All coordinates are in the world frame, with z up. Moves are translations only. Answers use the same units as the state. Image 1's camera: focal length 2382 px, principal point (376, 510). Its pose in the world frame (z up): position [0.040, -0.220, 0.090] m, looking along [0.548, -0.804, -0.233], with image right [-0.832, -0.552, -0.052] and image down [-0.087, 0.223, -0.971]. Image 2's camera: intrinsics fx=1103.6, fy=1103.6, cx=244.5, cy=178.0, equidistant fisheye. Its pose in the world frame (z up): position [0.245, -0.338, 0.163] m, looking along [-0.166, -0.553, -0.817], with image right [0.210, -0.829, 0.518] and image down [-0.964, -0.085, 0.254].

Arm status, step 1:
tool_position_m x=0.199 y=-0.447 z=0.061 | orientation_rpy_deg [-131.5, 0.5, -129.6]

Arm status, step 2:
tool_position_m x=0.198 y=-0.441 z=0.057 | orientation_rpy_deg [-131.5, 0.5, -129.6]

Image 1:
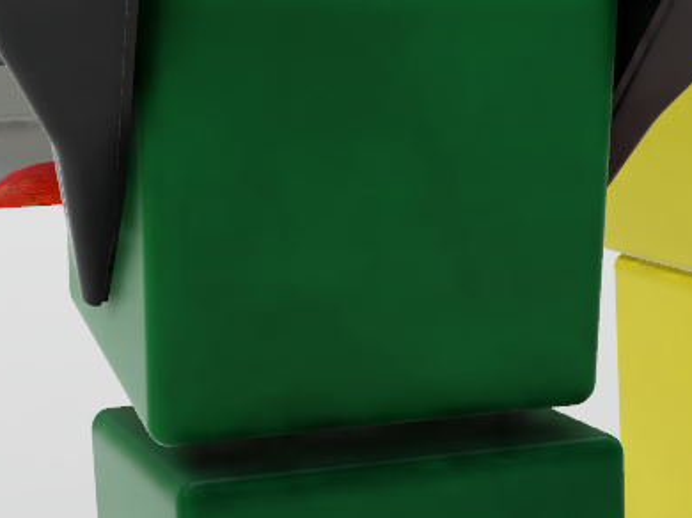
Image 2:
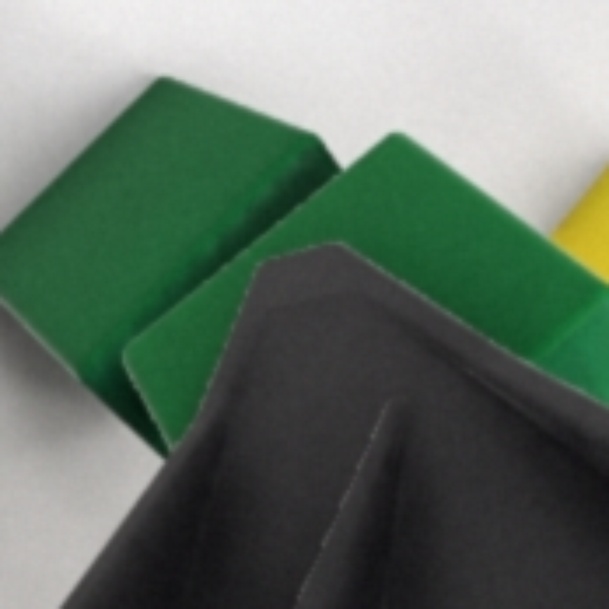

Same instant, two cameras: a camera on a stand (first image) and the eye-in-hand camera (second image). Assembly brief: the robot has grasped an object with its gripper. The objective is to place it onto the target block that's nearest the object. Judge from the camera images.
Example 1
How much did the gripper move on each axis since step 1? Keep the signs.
x=-0.001 y=0.006 z=-0.004
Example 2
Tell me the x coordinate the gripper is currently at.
0.198 m
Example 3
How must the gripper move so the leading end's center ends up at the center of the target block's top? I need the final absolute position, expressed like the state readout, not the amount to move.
x=0.193 y=-0.438 z=0.050
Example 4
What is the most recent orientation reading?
[-131.5, 0.5, -129.6]
